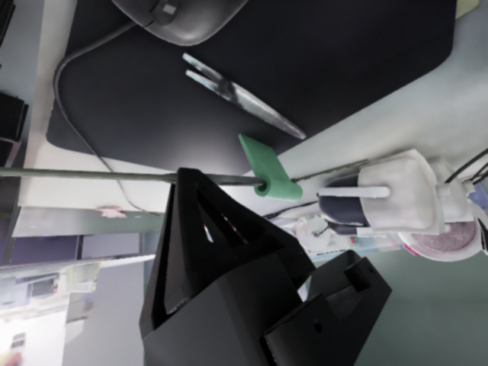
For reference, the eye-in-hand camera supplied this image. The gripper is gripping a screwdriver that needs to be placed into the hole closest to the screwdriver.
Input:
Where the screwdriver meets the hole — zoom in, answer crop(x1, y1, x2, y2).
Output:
crop(210, 130, 310, 230)
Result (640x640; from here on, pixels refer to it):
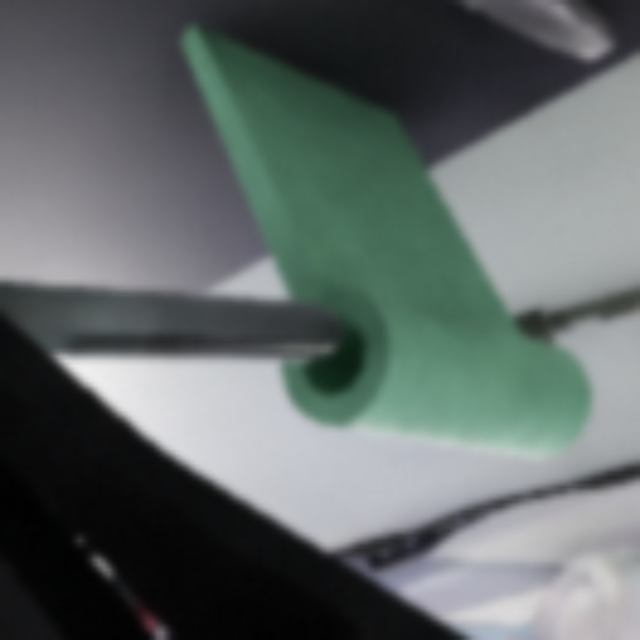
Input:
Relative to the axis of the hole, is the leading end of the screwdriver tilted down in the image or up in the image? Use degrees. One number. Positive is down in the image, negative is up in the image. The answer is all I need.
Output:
-7
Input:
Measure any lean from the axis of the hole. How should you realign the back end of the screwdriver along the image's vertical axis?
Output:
Tilt it up
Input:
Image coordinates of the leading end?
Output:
x=328, y=332
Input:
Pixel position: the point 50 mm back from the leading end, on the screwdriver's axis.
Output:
x=55, y=321
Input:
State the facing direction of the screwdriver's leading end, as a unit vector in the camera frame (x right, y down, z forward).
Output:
[0.69, 0.02, 0.73]
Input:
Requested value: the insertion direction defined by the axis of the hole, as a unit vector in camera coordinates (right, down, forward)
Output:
[0.69, 0.14, 0.71]
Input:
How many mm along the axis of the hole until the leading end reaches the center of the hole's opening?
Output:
1.9 mm
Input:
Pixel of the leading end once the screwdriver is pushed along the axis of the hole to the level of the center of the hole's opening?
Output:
x=336, y=334
